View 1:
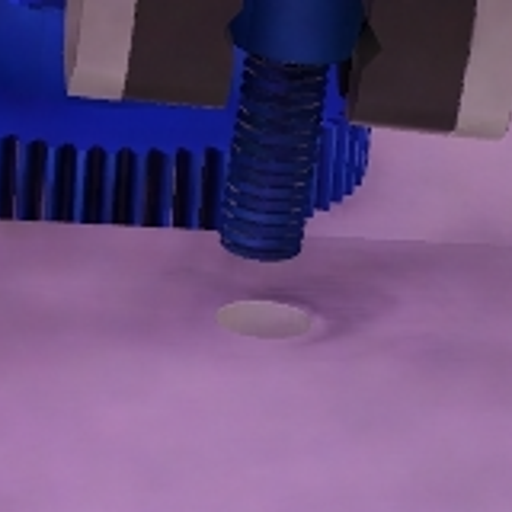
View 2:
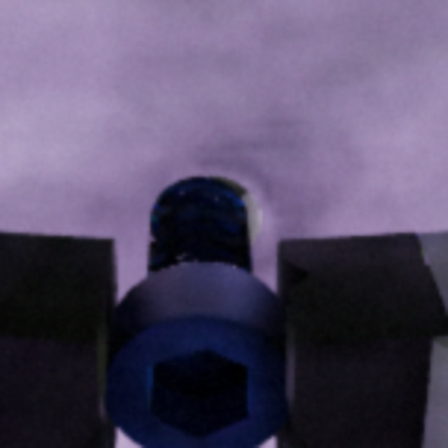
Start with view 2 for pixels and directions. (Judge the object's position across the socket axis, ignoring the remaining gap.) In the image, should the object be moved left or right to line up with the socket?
Right
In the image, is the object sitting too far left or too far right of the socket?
Left
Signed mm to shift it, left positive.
-1.1 mm
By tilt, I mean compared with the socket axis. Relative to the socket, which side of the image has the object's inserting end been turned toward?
Left
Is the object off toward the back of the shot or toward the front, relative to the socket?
Toward the front
